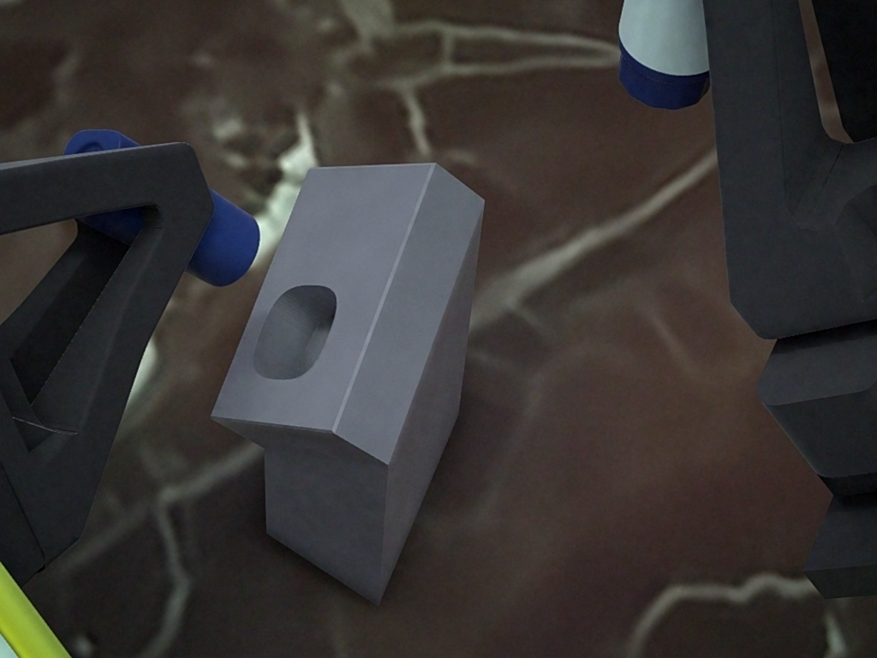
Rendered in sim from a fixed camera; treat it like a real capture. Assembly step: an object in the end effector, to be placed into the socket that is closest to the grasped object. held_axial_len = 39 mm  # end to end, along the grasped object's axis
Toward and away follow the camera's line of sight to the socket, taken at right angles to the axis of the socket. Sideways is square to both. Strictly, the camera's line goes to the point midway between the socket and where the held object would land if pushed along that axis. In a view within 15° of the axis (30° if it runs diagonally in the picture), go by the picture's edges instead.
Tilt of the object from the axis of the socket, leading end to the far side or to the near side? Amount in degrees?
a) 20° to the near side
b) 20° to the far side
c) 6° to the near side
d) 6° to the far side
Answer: d

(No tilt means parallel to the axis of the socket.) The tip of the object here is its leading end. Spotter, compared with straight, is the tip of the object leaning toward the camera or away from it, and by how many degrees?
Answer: Away from the camera, 6°

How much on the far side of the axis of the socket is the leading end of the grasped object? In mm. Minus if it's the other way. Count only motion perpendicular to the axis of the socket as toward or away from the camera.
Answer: -1.5

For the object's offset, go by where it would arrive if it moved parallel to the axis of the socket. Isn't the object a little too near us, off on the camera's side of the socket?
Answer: Yes

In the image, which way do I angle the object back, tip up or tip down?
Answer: Tip down

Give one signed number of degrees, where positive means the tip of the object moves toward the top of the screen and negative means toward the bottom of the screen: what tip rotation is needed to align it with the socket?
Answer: -3

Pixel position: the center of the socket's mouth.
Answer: (294, 331)

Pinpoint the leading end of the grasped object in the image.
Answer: (230, 250)

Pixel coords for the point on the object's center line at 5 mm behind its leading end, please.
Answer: (213, 240)

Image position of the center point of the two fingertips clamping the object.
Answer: (172, 181)

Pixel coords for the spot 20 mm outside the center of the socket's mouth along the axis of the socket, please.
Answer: (225, 289)

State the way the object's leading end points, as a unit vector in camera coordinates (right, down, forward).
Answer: [0.60, 0.34, 0.73]

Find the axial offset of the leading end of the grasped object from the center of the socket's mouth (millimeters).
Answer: 24.9

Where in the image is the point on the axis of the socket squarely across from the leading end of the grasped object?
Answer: (208, 278)

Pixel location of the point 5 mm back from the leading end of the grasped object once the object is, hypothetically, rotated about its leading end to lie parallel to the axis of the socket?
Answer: (212, 238)

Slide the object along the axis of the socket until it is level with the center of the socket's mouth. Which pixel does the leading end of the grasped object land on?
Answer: (316, 305)

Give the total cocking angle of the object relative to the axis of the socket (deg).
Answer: 7
